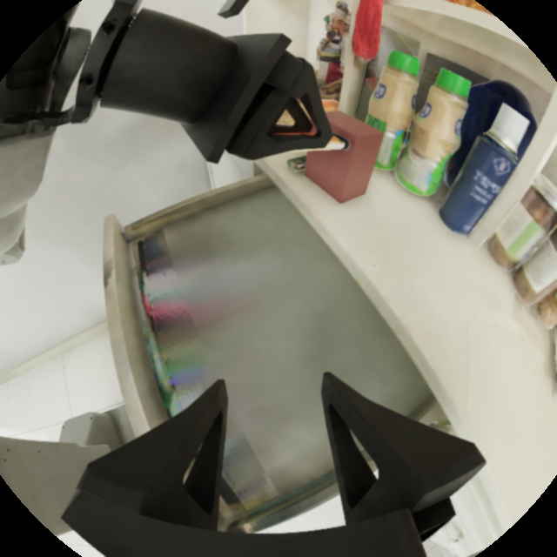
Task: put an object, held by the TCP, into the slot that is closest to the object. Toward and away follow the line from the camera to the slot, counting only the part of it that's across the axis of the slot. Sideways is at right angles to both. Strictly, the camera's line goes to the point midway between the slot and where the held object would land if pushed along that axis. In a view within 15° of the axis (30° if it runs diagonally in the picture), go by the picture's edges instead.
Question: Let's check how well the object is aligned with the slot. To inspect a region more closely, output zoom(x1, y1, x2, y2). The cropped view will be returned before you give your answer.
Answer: zoom(290, 110, 390, 210)
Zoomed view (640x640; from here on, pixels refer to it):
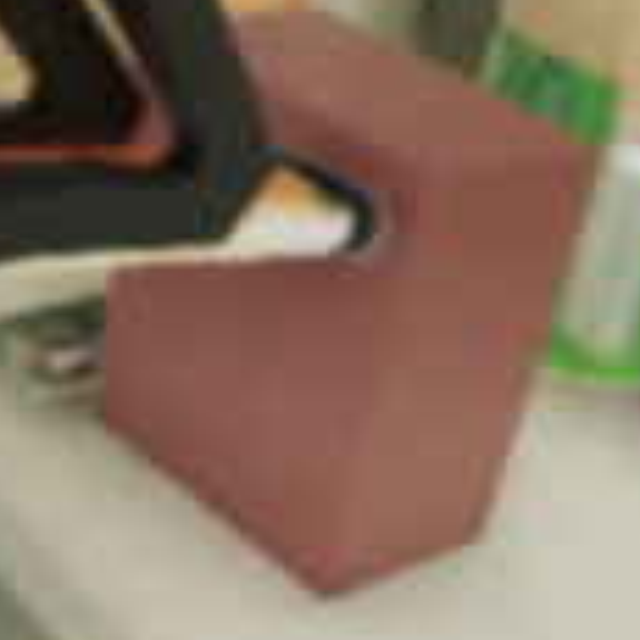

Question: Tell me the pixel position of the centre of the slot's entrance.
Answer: (318, 201)

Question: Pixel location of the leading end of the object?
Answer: (296, 202)

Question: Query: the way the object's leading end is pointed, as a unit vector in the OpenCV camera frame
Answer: [0.83, -0.36, 0.43]

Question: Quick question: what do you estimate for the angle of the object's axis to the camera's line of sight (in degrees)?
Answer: 43

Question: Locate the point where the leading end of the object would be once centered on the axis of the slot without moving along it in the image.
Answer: (282, 208)

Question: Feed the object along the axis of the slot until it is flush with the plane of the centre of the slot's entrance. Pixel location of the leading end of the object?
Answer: (333, 195)

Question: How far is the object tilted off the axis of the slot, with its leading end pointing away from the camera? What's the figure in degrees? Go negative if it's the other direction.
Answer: 4

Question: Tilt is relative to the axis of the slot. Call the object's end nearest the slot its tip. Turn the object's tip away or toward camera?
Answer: toward

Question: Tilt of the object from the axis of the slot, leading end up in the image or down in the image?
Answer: down
